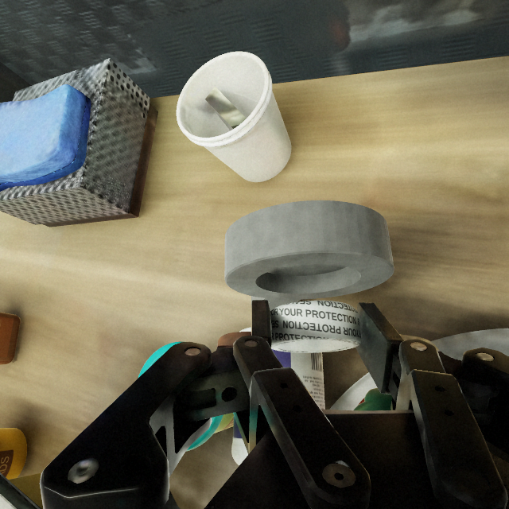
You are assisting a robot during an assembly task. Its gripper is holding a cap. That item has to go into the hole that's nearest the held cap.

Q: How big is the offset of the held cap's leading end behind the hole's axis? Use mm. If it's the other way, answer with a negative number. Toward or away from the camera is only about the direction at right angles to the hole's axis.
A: 6.1
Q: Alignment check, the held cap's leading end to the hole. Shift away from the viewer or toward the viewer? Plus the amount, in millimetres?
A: toward, 6.1 mm
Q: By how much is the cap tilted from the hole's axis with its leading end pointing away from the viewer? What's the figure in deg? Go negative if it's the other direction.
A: 3
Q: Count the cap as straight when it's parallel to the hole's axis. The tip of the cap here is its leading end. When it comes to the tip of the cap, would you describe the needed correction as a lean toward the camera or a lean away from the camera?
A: Toward
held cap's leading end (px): (311, 311)
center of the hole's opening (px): (307, 280)
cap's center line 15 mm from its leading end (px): (314, 345)
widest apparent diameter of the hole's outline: 106 px
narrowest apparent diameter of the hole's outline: 29 px
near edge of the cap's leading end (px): (310, 299)
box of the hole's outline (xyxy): [255, 264, 360, 293]
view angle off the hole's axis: 74°
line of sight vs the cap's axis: 76°
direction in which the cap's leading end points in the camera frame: [-0.01, -0.92, 0.39]
